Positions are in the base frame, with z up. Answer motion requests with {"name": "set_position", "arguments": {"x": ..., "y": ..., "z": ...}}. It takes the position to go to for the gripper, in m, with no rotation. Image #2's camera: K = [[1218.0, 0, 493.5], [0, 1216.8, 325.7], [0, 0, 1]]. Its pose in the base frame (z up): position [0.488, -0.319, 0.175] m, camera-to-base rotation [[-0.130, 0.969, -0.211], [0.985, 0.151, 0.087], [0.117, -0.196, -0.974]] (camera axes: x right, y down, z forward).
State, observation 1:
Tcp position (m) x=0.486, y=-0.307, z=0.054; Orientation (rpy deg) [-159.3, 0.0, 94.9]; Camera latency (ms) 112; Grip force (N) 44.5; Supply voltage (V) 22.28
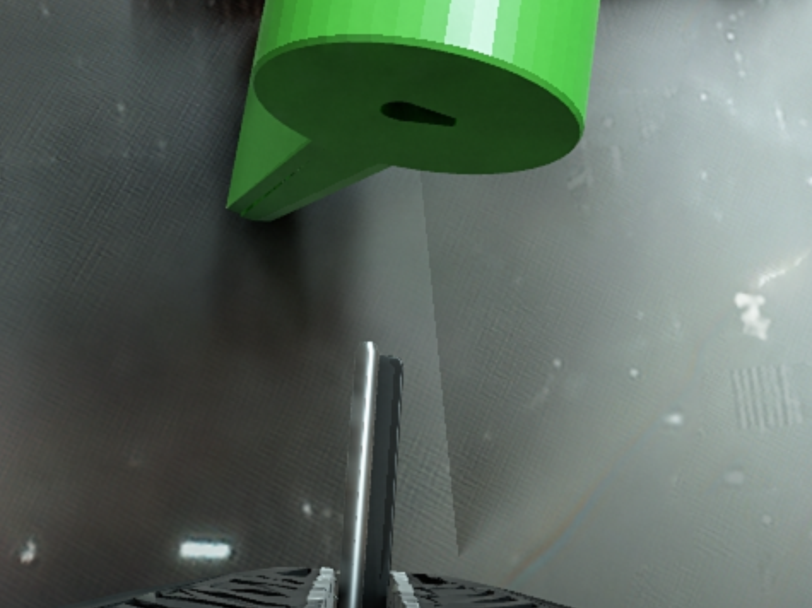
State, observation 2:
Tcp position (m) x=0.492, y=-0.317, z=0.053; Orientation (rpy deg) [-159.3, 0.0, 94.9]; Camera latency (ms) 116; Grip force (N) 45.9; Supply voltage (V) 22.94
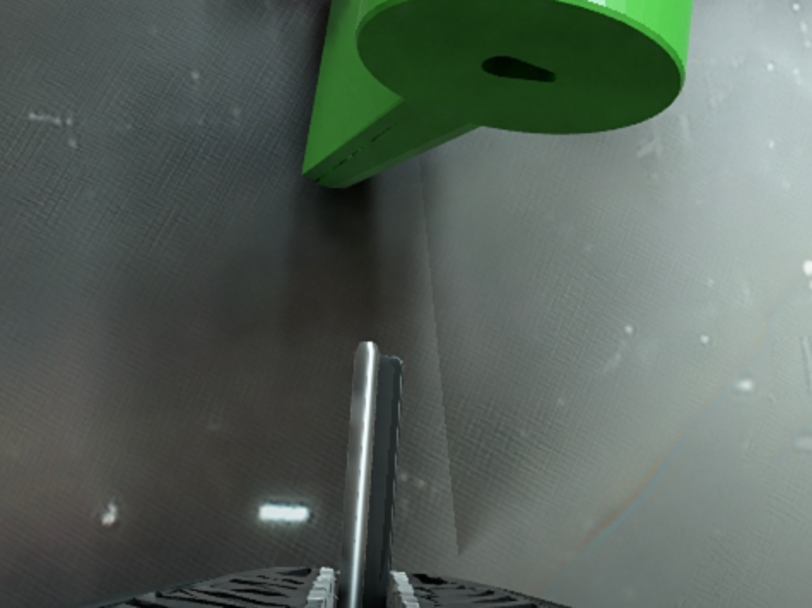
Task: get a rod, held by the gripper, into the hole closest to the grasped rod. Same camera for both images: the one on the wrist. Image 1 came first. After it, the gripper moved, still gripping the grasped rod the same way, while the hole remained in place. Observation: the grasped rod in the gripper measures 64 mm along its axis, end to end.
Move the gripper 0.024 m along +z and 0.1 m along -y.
{"name": "set_position", "arguments": {"x": 0.492, "y": -0.417, "z": 0.077}}
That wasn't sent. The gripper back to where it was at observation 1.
{"name": "set_position", "arguments": {"x": 0.486, "y": -0.307, "z": 0.054}}
